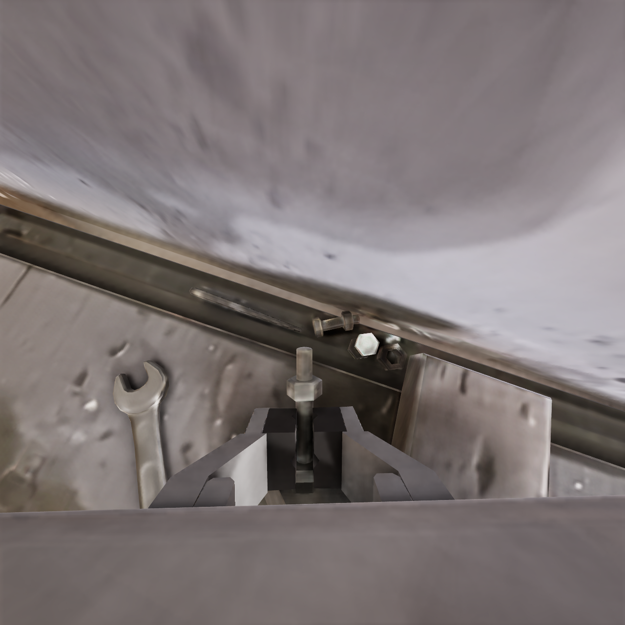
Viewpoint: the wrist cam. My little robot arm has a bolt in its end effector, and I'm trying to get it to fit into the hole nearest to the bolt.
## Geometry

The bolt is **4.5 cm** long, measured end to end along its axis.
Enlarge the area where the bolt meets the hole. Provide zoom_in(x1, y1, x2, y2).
zoom_in(190, 330, 400, 540)
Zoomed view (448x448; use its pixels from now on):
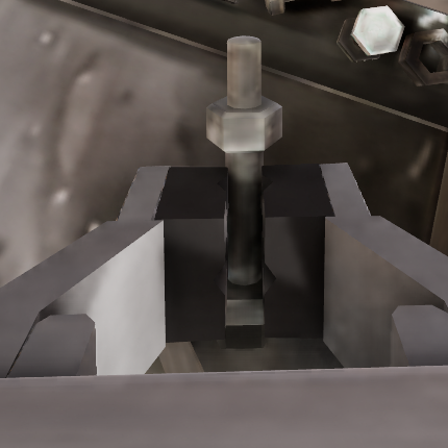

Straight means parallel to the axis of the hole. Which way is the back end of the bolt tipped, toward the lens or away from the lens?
Away from the lens

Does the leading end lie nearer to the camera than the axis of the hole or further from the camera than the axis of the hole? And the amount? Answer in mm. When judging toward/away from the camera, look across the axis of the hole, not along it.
Nearer, 0.2 mm

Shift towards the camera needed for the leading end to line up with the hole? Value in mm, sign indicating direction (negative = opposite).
-0.2
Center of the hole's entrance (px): (242, 315)
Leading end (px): (244, 304)
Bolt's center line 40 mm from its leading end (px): (244, 65)
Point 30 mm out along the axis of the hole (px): (242, 157)
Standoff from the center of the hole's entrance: 2.6 mm
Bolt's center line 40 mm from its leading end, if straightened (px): (244, 83)
